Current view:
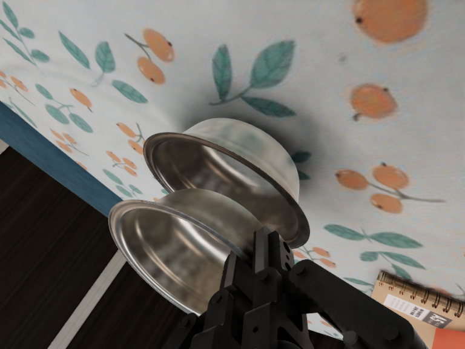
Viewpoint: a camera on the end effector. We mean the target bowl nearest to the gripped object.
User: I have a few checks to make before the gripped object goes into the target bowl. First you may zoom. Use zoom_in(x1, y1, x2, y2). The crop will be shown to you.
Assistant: zoom_in(80, 59, 370, 349)
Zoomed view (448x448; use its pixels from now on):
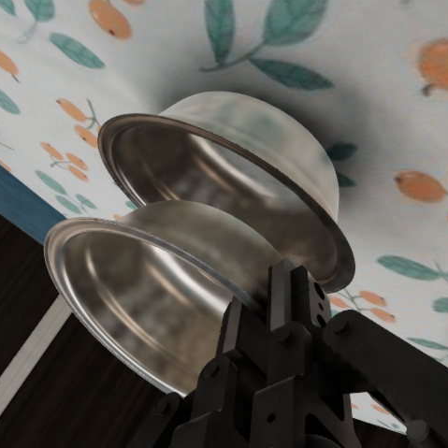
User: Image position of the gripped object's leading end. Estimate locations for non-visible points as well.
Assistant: (223, 259)
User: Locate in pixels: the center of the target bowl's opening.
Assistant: (219, 215)
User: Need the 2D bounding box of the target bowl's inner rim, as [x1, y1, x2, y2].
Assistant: [110, 126, 338, 286]
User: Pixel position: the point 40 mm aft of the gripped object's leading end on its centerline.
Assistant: (177, 328)
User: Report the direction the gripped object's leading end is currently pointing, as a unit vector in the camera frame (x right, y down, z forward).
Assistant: [0.47, -0.62, 0.63]
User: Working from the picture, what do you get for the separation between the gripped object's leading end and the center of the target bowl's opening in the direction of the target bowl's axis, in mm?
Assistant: 14 mm
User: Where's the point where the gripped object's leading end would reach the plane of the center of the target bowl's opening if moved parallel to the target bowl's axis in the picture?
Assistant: (237, 235)
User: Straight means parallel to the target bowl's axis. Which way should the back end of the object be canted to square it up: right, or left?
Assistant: It should be canted right.
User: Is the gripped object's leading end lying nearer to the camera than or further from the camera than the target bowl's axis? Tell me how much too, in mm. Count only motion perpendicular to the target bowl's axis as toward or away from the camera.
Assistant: further, 10 mm
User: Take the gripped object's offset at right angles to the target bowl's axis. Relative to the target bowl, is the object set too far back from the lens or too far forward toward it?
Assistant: Too far back from the lens, 10 mm.
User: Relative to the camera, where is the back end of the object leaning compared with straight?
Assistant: Toward the camera
